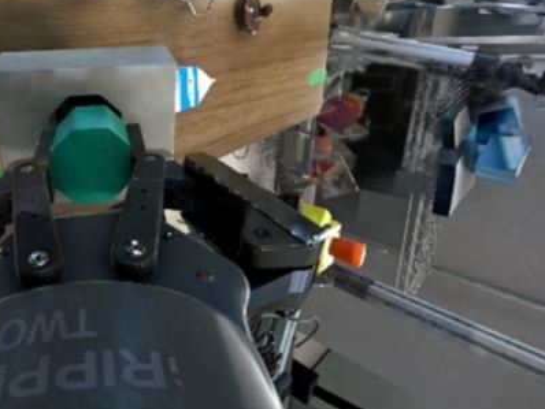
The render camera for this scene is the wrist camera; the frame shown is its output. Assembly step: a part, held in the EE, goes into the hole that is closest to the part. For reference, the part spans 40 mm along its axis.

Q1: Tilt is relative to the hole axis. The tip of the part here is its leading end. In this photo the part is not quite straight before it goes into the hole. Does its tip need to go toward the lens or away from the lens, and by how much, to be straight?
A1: Toward the lens, 6°

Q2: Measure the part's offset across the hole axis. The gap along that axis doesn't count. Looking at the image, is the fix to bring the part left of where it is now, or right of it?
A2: The fix is to bring it left.

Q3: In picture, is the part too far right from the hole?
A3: Yes

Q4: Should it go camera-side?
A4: Yes.

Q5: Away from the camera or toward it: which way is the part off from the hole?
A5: away
